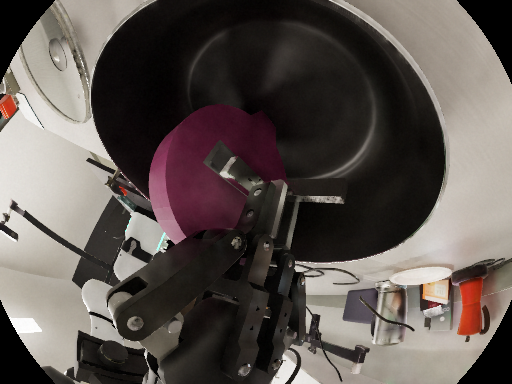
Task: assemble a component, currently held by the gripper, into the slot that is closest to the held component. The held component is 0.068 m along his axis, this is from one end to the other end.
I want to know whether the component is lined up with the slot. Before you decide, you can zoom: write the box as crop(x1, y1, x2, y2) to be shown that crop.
crop(140, 100, 360, 320)
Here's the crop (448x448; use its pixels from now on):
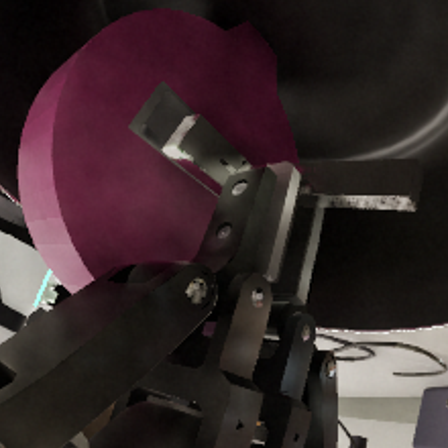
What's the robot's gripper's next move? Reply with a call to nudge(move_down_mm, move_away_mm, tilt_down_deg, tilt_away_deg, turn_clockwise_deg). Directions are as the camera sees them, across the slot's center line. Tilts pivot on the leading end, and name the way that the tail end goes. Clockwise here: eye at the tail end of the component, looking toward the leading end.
nudge(-7.4, 0.2, -5, 5, 0)
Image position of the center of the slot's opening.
(212, 164)
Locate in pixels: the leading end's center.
(226, 182)
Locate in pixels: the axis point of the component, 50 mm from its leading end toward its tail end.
(353, 176)
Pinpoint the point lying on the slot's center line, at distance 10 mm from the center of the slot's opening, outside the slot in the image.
(233, 159)
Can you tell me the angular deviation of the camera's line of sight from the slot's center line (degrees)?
47°
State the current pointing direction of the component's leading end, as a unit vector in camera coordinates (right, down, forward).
[-0.71, 0.02, 0.70]
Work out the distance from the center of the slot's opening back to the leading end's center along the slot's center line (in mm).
5 mm
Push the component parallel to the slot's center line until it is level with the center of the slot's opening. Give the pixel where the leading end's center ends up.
(216, 184)
